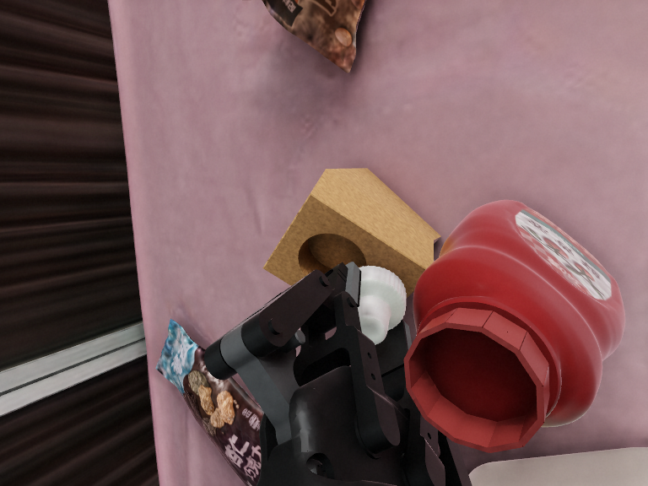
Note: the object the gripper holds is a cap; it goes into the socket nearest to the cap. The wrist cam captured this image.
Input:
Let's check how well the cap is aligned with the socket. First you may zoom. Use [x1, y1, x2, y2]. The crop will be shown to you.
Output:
[300, 150, 540, 390]
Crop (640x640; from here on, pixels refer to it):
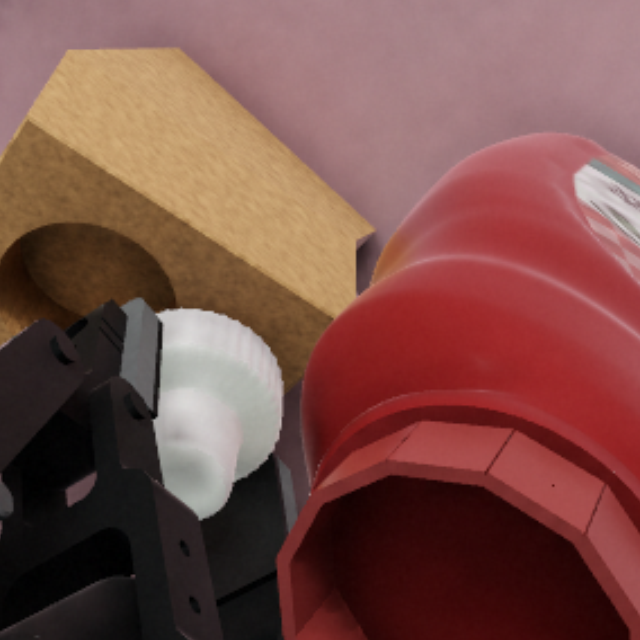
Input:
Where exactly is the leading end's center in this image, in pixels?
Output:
(191, 381)
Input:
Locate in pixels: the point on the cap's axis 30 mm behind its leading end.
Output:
(181, 474)
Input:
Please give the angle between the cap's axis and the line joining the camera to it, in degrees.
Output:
37.4 deg
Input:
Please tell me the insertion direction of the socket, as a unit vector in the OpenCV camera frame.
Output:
[0.24, -0.53, 0.81]
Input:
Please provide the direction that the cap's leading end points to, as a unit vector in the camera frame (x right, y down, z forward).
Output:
[0.18, -0.49, 0.85]
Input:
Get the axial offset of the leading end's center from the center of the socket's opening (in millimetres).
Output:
2 mm
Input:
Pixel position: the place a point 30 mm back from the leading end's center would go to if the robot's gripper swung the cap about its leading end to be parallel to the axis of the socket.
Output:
(170, 479)
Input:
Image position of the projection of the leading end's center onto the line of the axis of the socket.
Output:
(81, 308)
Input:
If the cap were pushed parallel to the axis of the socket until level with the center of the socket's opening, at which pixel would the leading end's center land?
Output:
(192, 375)
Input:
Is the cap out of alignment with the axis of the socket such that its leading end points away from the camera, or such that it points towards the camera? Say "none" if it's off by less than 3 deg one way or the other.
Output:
Away
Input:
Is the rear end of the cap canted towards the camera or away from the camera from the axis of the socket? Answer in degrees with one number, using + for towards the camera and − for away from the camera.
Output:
3.8
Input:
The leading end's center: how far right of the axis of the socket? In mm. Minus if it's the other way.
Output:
27
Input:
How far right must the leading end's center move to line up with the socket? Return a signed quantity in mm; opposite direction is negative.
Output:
-27
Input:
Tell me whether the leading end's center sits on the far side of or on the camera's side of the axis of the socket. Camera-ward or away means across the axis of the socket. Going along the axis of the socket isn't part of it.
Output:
Far side
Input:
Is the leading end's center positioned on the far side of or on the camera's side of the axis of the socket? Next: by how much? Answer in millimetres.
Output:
Far side, 11 mm
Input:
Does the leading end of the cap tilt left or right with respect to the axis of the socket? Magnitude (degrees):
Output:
Left, 3.0 deg
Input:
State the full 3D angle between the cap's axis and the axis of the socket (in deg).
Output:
4.8 deg
